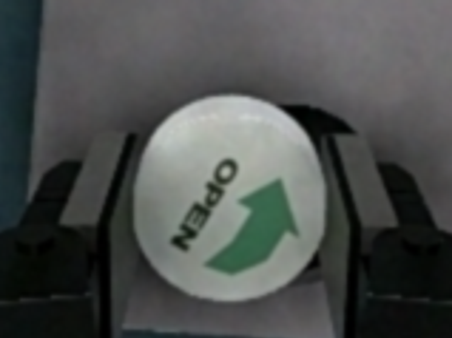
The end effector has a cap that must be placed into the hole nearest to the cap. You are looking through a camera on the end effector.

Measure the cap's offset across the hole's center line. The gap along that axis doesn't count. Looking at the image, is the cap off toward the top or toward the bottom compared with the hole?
It's off toward the top of the image.

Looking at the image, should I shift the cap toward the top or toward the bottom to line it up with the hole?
Shift it toward the bottom of the image.

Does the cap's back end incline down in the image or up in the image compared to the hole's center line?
Down

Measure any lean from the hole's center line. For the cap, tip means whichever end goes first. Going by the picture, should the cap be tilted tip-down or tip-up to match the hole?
tip-down

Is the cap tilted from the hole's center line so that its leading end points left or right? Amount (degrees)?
0 degrees

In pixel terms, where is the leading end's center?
(230, 185)

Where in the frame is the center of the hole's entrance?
(290, 196)

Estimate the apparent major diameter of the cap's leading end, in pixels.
184 px

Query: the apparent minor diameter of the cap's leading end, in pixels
176 px

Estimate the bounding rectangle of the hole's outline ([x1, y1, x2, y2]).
[198, 104, 381, 286]

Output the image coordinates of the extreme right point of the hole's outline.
(382, 195)

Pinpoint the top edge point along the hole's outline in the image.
(290, 104)

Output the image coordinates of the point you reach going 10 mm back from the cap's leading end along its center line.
(230, 203)

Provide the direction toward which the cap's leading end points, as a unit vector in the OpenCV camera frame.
[-0.04, -0.18, 0.98]

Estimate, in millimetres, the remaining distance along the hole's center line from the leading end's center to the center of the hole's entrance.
Can't tell exactly from nearly end-on: roughly 0 to 7 mm. A look from the side would help.

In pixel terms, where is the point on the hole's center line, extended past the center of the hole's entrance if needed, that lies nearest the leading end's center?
(291, 200)

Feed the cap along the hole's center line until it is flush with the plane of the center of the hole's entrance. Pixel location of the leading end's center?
(230, 181)
